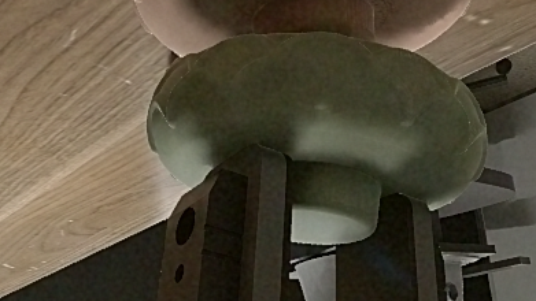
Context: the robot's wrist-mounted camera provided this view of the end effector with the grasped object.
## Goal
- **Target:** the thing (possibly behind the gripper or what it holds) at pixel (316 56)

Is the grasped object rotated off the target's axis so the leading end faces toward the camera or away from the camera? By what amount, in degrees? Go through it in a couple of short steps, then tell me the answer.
Leading end at (321, 104)
20 mm back along its center line: (312, 196)
If it were straight, that would be at (331, 198)
The difference has a component of 2.1 px toward the camera
At about 1.22 px/mm, that's 2.1 / 1.22 = 1.7 mm
Its rear end leans asin(1.7 / 20) = 5° that way, so its leading end points away from the camera
Answer: 5 degrees away
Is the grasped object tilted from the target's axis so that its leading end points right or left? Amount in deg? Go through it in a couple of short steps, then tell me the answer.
Leading end at (321, 104)
20 mm back along its center line: (312, 196)
If it were straight, that would be at (331, 198)
The difference has a component of 18.1 px left
At about 5.1 px/mm, that's 18.1 / 5.1 = 3.5 mm
Its rear end leans asin(3.5 / 20) = 10° that way, so its leading end points right
Answer: 10 degrees right
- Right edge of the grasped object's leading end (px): (473, 113)
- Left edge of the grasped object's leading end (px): (171, 96)
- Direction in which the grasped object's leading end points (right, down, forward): [0.07, -0.90, 0.44]
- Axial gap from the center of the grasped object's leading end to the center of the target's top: 11.0 mm
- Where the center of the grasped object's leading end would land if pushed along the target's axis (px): (316, 56)
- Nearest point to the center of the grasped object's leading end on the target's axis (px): (321, 104)
